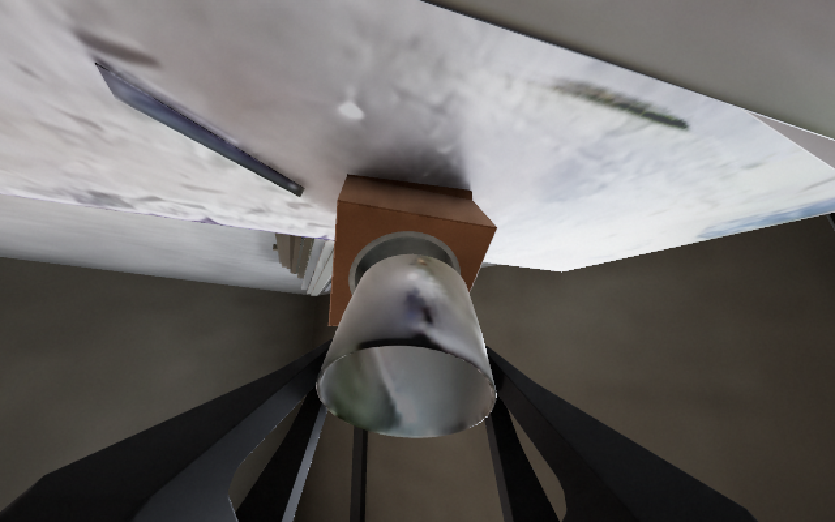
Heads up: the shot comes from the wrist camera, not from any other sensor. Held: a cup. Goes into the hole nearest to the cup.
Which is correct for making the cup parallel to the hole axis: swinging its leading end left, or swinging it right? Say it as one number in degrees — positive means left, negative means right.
+9

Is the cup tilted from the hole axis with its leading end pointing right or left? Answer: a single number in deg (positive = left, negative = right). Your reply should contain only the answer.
-9

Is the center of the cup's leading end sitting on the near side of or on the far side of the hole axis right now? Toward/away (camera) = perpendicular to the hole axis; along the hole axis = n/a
near side

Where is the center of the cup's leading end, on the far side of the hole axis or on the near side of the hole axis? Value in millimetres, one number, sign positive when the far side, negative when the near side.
-13.8

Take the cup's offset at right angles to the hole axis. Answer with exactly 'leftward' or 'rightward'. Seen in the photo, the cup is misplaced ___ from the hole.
rightward

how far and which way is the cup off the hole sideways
2.4 mm right

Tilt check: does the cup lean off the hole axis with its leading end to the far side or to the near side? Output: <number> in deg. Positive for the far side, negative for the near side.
-1

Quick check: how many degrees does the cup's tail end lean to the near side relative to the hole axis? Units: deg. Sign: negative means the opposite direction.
-1

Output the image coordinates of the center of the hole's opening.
(406, 282)

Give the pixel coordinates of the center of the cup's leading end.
(413, 298)

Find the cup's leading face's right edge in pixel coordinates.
(469, 295)

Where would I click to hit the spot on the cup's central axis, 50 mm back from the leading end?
(407, 393)

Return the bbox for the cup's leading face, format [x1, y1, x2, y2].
[358, 252, 468, 334]

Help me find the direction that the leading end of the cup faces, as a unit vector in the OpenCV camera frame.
[0.03, -0.58, 0.82]

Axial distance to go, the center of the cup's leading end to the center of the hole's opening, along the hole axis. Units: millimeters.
32.6 mm

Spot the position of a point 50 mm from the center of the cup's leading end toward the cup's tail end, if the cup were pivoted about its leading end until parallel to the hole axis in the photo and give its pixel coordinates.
(428, 389)

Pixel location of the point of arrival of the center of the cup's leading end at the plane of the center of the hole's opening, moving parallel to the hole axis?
(407, 264)
